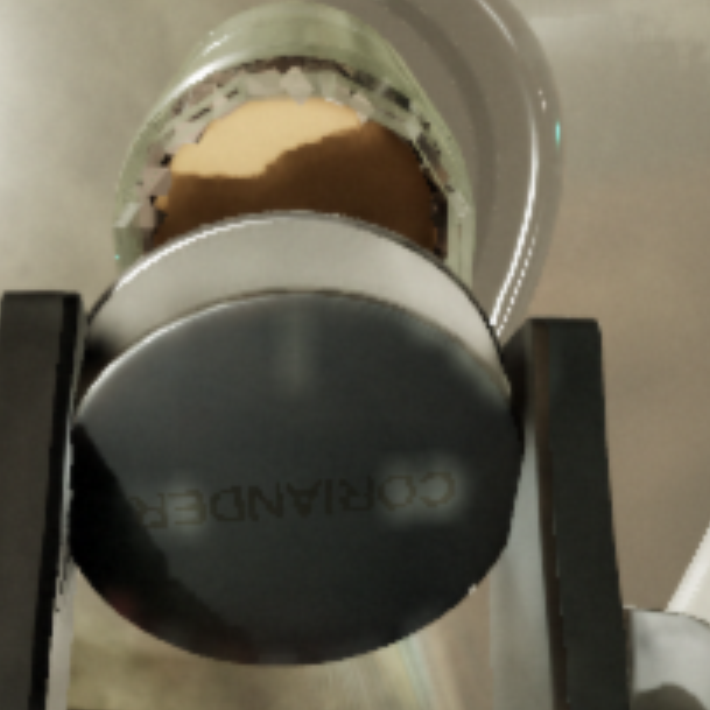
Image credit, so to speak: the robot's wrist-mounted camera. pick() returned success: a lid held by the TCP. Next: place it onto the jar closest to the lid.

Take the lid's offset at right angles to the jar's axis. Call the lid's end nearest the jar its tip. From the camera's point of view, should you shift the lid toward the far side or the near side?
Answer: The near side

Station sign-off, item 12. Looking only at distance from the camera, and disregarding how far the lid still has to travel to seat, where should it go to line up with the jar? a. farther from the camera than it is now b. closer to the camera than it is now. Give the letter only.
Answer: b

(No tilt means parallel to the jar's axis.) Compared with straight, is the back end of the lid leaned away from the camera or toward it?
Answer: Away from the camera

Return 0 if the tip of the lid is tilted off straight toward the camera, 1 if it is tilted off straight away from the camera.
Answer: 0

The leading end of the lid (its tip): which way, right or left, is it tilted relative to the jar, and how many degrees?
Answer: Left, 2.8°

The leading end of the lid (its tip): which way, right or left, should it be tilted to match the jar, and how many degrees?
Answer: Right, 2.8°

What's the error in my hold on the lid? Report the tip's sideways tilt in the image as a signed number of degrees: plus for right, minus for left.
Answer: -2.8°

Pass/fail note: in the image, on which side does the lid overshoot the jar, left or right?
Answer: Left

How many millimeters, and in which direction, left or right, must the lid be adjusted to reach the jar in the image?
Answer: 1 mm, right

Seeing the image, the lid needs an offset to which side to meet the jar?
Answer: The right
